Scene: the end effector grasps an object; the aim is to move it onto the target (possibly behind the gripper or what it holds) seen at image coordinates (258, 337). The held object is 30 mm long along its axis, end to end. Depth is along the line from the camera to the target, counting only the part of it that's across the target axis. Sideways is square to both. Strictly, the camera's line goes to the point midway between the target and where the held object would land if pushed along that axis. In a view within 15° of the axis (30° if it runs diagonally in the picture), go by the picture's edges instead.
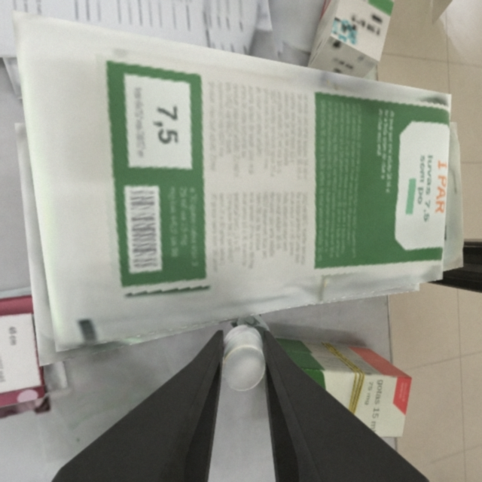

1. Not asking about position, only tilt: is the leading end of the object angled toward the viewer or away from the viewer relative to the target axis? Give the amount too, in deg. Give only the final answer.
away, 13 degrees
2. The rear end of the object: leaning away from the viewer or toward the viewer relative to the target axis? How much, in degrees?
toward, 13 degrees
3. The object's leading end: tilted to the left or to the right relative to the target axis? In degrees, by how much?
right, 5 degrees
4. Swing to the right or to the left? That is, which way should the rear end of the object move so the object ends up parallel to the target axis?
right
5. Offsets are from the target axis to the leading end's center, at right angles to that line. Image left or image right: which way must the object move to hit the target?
Image right
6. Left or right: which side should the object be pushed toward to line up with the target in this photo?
right
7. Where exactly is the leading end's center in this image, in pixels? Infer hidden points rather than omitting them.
(242, 343)
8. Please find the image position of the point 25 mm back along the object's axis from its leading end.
(243, 363)
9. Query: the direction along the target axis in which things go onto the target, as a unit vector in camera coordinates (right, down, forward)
[-0.19, -0.01, 0.98]
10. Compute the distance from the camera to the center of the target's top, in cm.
13.2 cm
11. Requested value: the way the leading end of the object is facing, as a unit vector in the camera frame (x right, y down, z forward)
[-0.02, 0.16, 0.99]
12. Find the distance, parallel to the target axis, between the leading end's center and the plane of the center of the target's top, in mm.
4 mm
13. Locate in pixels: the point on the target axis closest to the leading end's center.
(260, 341)
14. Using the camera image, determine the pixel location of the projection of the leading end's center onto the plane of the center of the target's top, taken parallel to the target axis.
(241, 340)
